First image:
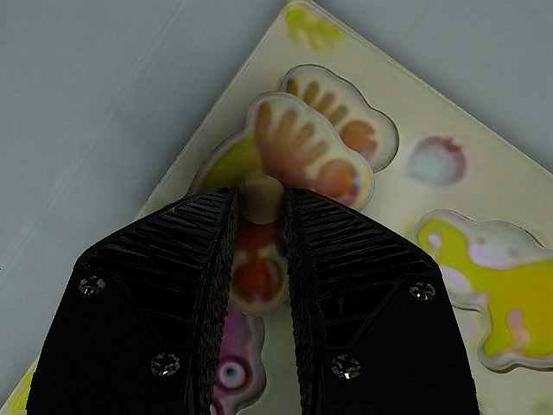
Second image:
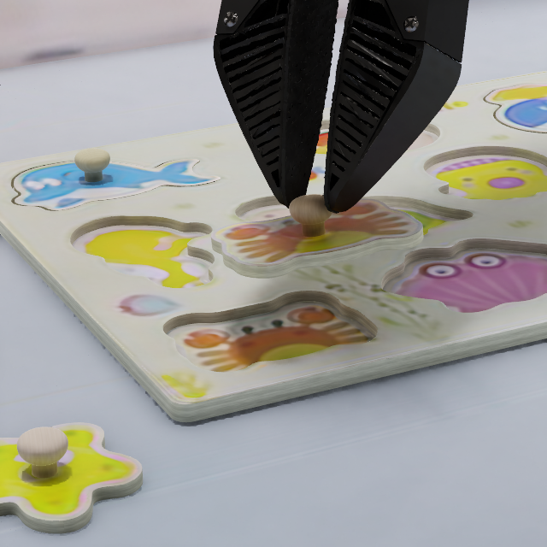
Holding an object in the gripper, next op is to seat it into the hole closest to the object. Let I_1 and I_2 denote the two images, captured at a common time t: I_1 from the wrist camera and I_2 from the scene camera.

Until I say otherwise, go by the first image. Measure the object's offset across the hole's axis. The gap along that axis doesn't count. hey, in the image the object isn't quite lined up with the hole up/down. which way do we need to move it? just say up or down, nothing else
up
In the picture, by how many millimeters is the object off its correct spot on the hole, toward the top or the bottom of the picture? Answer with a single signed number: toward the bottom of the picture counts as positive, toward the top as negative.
+11.4 mm
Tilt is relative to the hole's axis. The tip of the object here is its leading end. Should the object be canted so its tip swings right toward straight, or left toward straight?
Right
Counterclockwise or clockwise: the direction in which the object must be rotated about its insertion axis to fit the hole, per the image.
counterclockwise
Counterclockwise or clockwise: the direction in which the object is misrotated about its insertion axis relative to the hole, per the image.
clockwise
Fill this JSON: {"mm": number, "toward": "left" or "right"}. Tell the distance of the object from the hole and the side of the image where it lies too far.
{"mm": 10.4, "toward": "left"}
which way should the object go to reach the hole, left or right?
right
